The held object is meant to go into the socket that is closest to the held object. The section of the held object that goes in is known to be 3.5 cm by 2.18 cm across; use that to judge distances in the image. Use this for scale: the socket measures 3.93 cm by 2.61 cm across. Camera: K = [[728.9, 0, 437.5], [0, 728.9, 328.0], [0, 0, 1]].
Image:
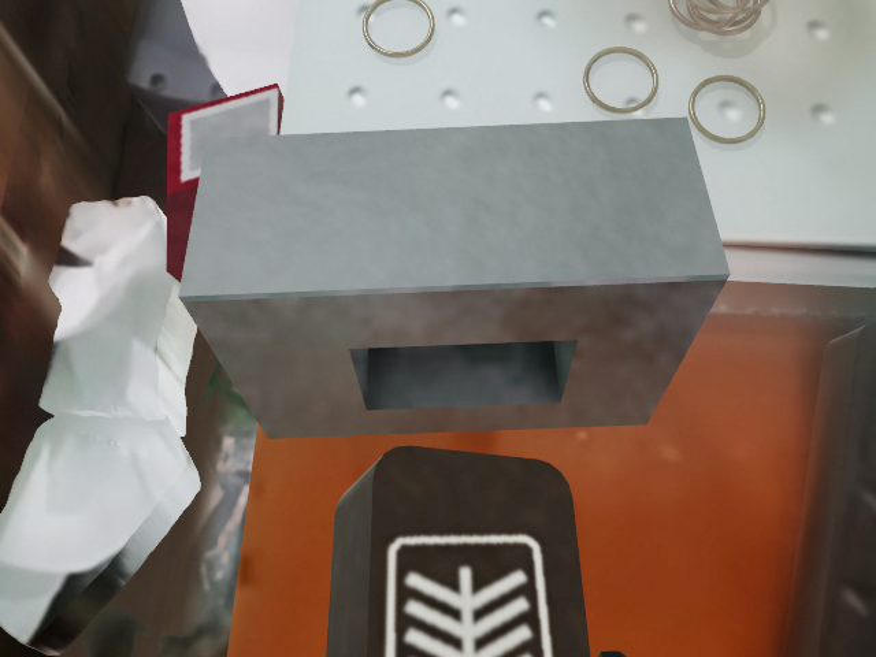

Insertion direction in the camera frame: [-0.03, -0.86, 0.50]
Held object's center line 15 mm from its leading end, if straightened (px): [452, 560]

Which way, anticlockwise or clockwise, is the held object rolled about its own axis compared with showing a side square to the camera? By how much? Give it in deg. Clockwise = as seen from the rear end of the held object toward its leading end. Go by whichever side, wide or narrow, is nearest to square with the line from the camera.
Clockwise, 24°
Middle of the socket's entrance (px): [463, 378]

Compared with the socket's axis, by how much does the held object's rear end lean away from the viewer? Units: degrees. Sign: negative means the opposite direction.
+1

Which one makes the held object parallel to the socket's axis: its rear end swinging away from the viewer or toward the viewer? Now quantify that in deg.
Toward, 1°
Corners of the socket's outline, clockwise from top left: [348, 348], [577, 339], [560, 402], [366, 410]
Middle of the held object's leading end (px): [449, 472]
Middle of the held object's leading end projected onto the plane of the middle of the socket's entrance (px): [446, 378]
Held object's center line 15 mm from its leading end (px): [453, 561]

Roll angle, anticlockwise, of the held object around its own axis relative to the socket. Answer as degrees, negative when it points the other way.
-24
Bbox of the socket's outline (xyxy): [348, 339, 577, 410]
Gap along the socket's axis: 0.018 m
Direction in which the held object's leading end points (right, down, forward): [-0.03, -0.88, 0.48]
